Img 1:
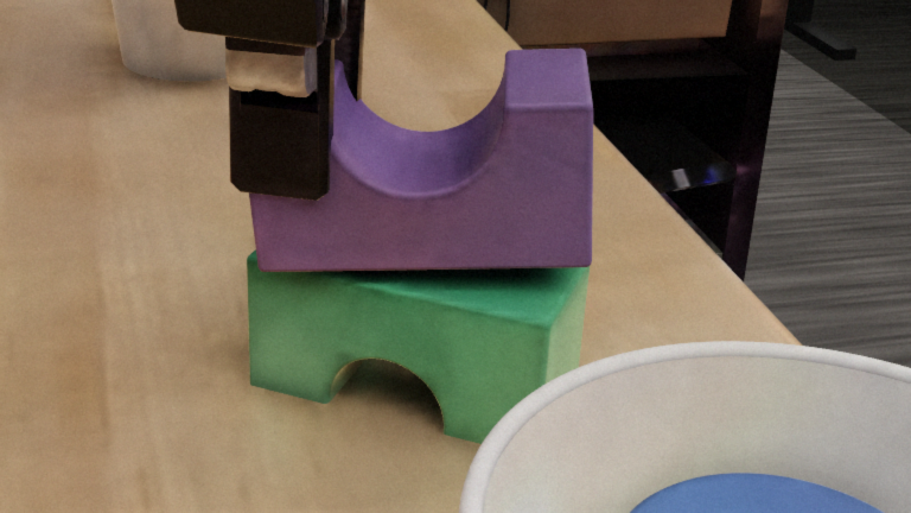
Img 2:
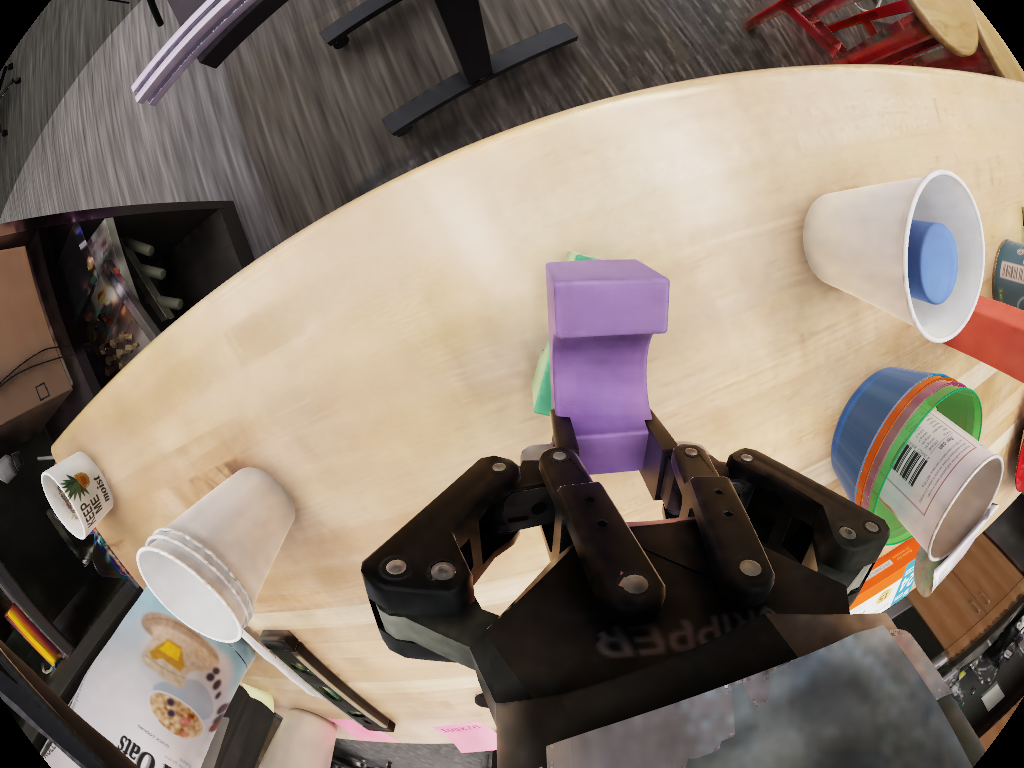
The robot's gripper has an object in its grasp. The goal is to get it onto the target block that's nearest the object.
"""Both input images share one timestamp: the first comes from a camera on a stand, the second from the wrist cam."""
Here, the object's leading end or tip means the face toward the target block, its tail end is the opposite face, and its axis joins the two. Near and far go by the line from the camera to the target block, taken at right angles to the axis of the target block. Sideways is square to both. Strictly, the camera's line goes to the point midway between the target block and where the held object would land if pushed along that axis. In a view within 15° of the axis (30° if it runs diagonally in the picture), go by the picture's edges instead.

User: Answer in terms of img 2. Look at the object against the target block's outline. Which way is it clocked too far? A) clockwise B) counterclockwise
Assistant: B
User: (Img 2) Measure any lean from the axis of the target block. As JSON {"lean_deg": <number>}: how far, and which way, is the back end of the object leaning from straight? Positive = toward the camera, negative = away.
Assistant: {"lean_deg": -4.9}
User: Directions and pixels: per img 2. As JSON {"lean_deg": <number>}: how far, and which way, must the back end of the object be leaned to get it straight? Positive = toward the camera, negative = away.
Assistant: {"lean_deg": 4.9}
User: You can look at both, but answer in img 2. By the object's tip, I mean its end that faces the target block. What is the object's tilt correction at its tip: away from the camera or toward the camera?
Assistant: The tip needs 4.9° away from the camera.
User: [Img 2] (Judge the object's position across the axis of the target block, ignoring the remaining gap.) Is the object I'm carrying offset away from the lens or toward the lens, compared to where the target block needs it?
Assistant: It's offset toward the lens.
